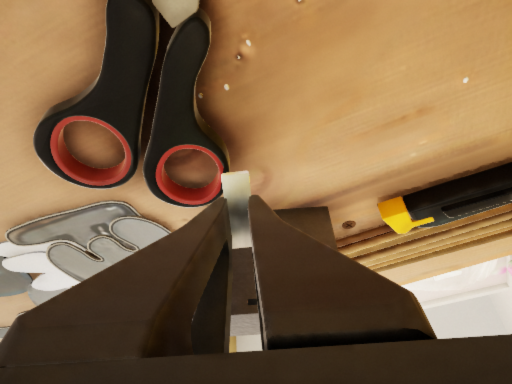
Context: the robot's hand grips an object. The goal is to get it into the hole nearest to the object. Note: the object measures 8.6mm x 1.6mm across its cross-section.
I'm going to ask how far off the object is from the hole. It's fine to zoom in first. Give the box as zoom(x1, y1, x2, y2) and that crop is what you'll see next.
zoom(160, 160, 340, 340)
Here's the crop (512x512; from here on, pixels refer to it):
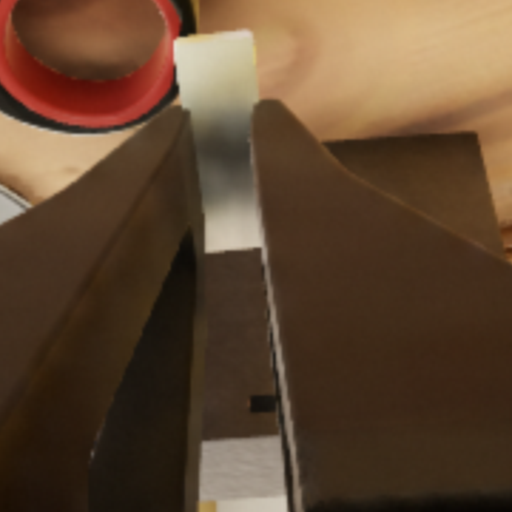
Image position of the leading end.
(238, 246)
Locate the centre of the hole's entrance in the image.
(284, 402)
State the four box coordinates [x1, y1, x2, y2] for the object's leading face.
[202, 238, 274, 253]
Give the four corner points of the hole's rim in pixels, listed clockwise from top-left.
(248, 396), (318, 391), (320, 408), (249, 413)
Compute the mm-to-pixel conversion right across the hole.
7.5
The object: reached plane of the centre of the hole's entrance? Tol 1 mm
No
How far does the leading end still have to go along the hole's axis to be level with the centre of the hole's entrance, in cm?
2.7 cm
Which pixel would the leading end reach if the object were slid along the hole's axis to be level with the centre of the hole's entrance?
(249, 351)
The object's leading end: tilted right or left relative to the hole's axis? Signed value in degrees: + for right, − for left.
1
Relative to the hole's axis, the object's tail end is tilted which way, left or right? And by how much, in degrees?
1 degree left
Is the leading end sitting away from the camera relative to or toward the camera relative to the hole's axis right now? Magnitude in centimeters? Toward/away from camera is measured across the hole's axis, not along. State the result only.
0.8 cm away
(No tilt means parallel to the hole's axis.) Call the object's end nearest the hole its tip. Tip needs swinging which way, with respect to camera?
Away from the camera.
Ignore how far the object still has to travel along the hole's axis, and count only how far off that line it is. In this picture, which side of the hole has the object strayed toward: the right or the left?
It has strayed toward the left.
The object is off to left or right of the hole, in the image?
Left
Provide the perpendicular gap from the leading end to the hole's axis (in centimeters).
0.9
